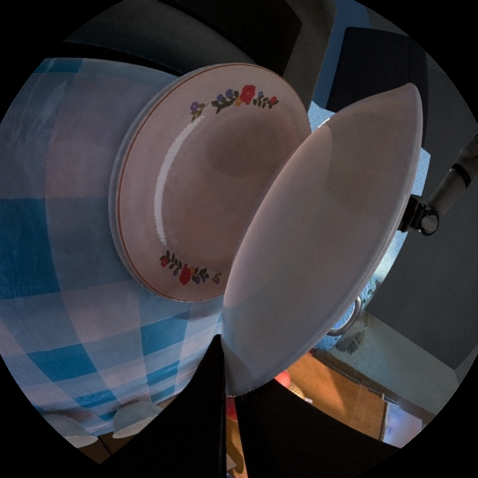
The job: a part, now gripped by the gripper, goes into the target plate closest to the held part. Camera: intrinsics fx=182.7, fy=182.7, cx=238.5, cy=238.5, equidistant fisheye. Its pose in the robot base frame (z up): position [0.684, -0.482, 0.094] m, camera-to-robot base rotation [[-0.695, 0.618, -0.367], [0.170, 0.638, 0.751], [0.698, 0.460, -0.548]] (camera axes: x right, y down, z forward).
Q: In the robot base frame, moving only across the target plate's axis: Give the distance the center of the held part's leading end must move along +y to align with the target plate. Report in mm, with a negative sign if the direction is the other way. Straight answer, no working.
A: -1

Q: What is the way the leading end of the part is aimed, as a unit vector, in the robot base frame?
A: [0.05, -0.16, -0.99]

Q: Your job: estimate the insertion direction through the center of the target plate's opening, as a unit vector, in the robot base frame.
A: [0.00, 0.00, -1.00]

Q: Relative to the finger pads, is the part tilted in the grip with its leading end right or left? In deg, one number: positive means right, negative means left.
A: -45

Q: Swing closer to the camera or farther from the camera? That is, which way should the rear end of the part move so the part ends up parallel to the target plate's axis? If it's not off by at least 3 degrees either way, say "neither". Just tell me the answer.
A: closer

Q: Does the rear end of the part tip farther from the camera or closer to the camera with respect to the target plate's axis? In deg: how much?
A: 9 degrees farther

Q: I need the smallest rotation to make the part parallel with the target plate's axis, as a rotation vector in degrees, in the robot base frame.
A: [9, 3, 0]

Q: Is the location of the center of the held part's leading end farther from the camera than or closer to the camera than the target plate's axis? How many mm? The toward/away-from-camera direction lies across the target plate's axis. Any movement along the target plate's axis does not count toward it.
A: 1 mm farther

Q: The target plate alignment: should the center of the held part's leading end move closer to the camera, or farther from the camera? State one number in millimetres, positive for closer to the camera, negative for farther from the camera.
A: +1

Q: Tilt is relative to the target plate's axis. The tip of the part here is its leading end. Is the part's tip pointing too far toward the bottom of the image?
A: No

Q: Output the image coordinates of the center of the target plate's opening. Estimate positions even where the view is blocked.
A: [251, 202]

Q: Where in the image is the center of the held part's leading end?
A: [286, 219]

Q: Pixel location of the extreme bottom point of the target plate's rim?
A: [207, 297]

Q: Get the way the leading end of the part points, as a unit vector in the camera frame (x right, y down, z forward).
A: [-0.75, -0.52, 0.40]

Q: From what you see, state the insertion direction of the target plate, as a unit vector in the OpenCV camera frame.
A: [-0.70, -0.46, 0.55]

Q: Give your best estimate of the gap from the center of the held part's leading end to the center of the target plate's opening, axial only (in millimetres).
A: 28

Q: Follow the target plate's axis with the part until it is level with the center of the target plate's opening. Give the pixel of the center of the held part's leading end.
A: [252, 202]

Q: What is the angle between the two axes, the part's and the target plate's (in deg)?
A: 10
